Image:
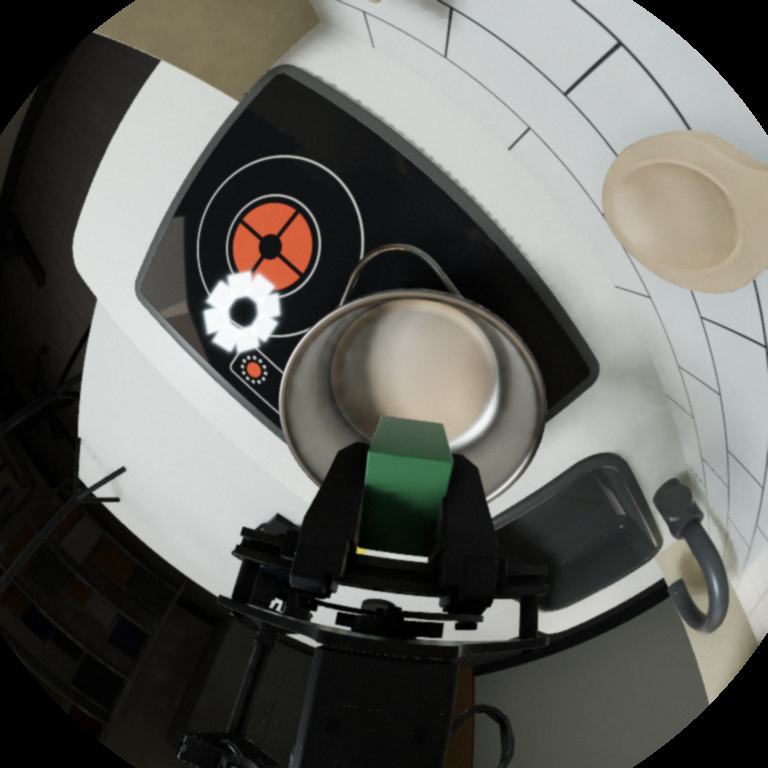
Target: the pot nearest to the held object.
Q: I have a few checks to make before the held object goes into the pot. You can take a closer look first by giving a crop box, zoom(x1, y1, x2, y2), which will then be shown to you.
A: zoom(180, 210, 610, 640)
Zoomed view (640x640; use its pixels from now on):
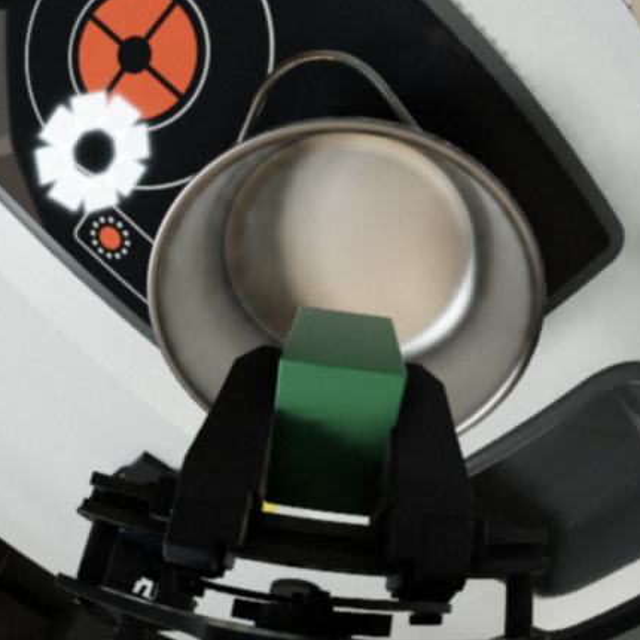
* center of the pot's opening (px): (342, 330)
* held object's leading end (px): (336, 374)
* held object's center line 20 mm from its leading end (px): (334, 408)
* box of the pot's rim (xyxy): [154, 129, 536, 460]
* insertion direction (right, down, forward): [0.12, -0.42, 0.90]
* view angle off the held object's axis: 24.6°
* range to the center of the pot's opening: 13.7 cm
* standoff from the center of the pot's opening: 10.2 mm
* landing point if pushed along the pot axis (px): (338, 353)
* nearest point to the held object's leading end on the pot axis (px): (341, 351)
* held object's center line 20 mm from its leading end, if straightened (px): (331, 423)

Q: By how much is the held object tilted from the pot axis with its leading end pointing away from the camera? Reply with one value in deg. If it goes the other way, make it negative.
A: 14.4

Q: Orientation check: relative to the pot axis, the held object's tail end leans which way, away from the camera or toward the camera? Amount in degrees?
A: 14.4° toward

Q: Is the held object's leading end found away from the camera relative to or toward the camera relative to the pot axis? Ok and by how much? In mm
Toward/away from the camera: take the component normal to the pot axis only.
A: 8.4 mm away
